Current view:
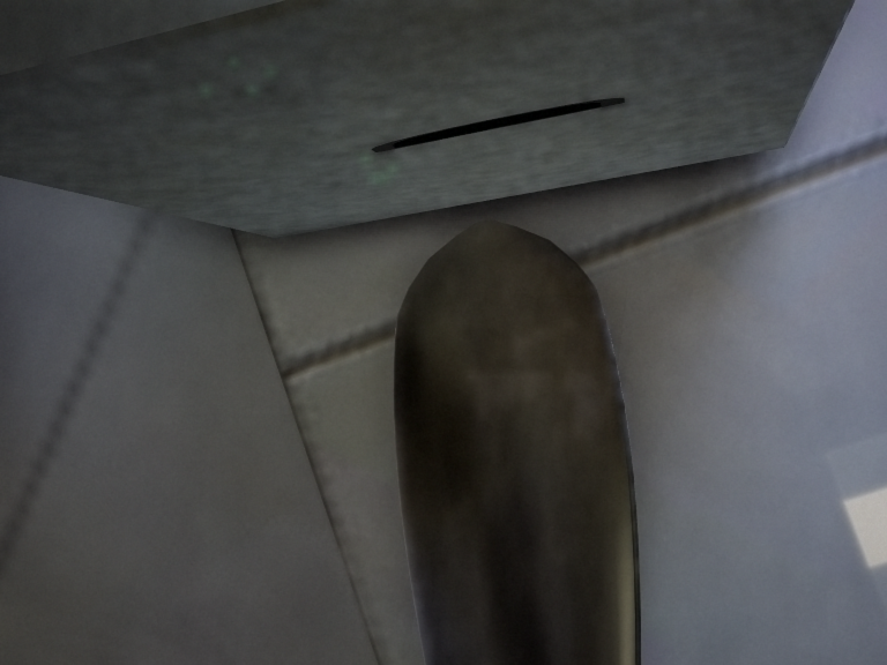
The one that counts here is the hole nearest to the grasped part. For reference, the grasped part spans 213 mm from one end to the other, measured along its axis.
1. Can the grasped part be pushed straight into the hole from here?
Not yet. Swing the grasped part's tail end 8° to the far side, pivoting on its leading end. Shift the grasped part 2.0 mm right and 7.0 mm to the far side. Then slide it straight in.

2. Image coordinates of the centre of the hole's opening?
(491, 124)

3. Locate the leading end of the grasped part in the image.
(483, 223)

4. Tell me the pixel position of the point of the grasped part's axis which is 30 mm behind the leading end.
(520, 555)

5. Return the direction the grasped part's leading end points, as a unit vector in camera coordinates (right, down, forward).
[-0.10, -0.98, 0.17]

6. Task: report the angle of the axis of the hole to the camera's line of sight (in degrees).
75°

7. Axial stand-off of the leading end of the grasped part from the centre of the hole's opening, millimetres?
11.0 mm

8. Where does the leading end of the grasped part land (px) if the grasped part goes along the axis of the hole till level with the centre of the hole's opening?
(468, 107)
